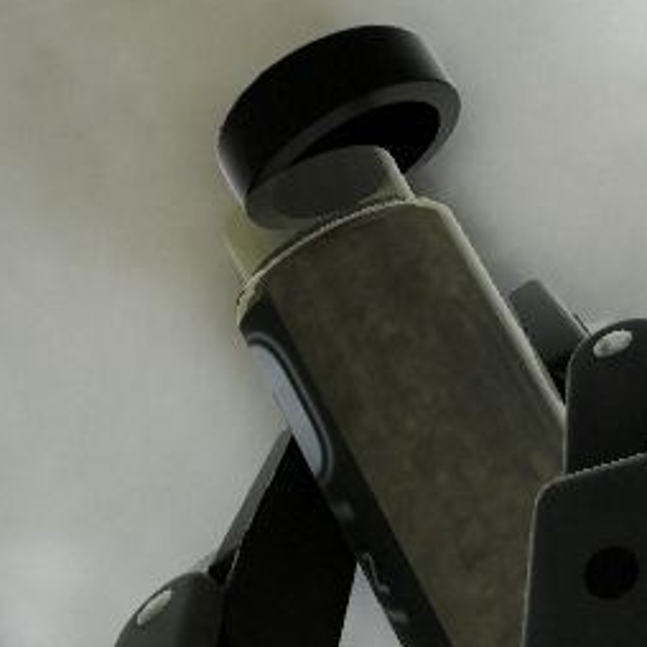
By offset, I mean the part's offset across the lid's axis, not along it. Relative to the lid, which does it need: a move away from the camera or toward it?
toward
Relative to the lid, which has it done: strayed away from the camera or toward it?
away
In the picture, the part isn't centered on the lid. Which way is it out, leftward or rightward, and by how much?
Leftward, 11.2 mm
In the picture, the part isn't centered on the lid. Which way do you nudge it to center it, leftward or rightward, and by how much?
Rightward, 11.2 mm
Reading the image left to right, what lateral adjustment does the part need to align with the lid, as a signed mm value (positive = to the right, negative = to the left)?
+11.2 mm
